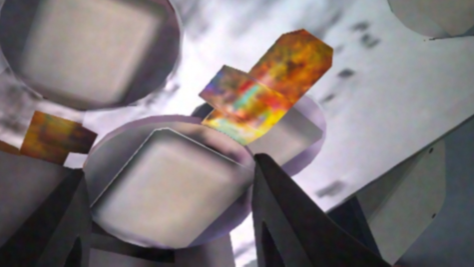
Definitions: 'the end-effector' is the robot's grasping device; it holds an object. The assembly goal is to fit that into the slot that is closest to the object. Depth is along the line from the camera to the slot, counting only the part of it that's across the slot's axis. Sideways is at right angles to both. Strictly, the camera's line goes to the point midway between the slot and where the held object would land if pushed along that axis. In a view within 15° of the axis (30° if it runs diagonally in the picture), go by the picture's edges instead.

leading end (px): (126, 238)
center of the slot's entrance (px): (108, 244)
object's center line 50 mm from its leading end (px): (246, 106)
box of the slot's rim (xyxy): [35, 220, 174, 262]
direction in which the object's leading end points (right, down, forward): [-0.55, 0.68, 0.48]
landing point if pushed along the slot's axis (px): (117, 250)
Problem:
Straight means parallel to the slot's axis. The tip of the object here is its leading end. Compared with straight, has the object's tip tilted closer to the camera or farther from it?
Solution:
Closer to the camera.
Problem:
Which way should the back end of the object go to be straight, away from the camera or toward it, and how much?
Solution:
Toward the camera, 3 degrees.
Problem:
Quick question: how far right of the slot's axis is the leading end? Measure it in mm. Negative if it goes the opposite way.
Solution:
2.8
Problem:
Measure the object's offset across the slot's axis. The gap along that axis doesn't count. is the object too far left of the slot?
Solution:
no
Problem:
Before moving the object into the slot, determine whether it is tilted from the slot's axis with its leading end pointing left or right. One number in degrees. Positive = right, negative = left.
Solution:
-4
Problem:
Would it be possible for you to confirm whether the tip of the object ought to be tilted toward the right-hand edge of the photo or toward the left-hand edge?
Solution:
It ought to be tilted toward the right-hand edge.
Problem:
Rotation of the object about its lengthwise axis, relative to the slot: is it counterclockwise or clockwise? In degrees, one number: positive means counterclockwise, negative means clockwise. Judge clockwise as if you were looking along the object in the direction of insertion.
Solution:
-5
